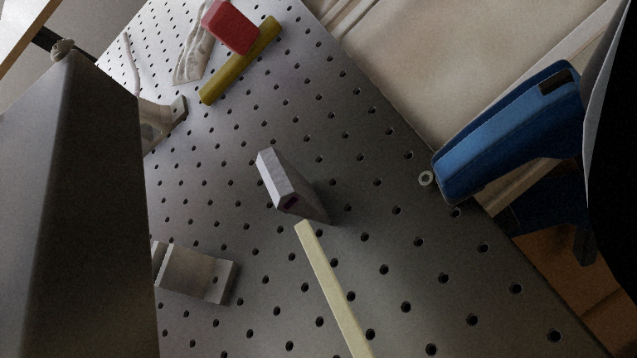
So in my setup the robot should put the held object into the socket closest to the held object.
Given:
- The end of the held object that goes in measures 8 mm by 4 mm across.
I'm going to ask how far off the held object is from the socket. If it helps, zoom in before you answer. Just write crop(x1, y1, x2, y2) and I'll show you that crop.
crop(240, 180, 340, 280)
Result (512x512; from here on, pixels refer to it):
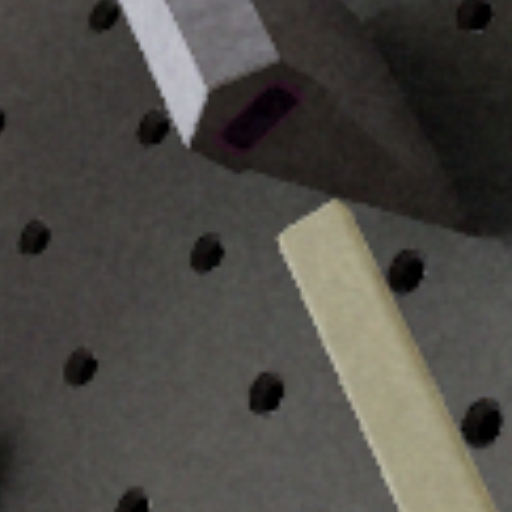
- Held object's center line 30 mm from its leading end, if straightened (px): (419, 440)
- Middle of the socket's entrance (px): (259, 118)

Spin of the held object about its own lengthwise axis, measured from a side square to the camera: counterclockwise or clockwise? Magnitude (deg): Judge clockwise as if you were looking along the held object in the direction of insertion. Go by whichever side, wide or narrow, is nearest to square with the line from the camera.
Counterclockwise, 11°

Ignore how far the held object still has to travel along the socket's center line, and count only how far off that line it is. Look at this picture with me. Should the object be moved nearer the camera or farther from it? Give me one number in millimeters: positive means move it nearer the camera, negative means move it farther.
-5.2 mm

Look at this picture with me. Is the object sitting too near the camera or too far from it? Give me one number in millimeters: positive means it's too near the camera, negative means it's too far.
+5.2 mm
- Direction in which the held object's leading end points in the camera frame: [-0.35, -0.63, 0.69]
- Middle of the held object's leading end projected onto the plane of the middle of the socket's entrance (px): (247, 89)
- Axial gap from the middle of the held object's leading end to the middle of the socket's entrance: 21.2 mm
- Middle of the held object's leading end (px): (312, 222)
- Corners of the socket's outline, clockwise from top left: (216, 136), (272, 83), (301, 99), (245, 152)
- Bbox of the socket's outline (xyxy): [216, 83, 301, 152]
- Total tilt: 1°
